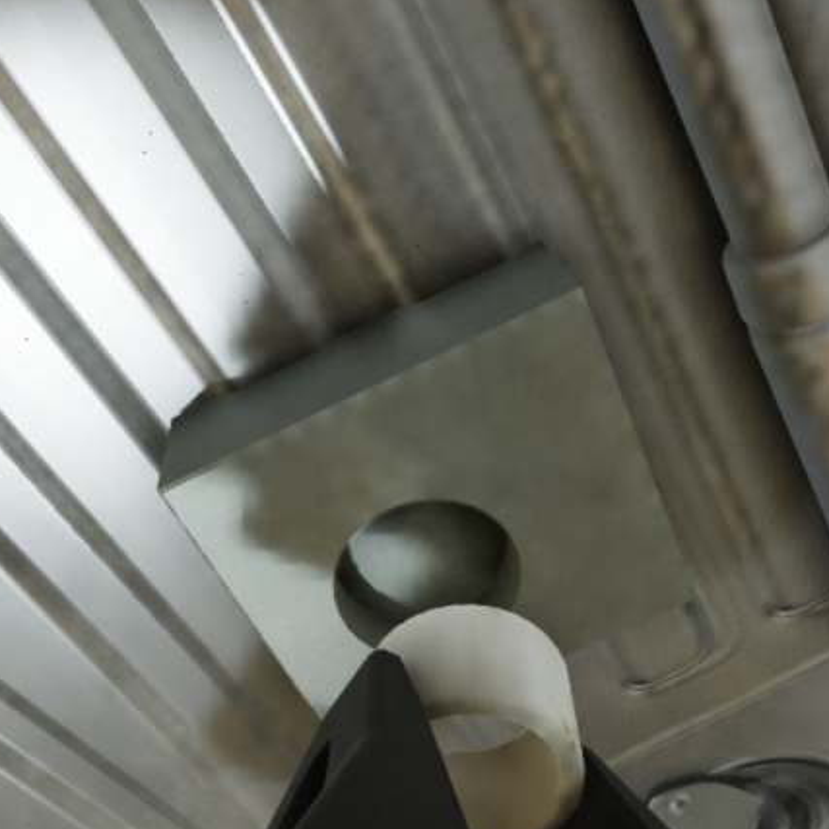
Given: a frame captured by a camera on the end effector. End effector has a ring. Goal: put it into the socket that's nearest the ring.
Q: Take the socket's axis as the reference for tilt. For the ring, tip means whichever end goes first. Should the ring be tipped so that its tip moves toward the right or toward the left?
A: Its tip should move toward the left.

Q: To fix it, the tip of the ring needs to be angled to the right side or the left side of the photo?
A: It needs to be angled to the left side.
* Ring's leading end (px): (465, 686)
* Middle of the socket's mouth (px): (428, 583)
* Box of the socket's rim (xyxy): [333, 499, 521, 659]
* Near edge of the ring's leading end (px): (445, 603)
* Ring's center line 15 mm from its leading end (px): (468, 759)
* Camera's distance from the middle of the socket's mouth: 17.0 cm
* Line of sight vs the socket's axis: 33°
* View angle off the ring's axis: 39°
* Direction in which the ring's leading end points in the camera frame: [-0.03, -0.54, 0.84]
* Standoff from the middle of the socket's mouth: 27.8 mm
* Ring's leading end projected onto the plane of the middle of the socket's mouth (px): (439, 583)
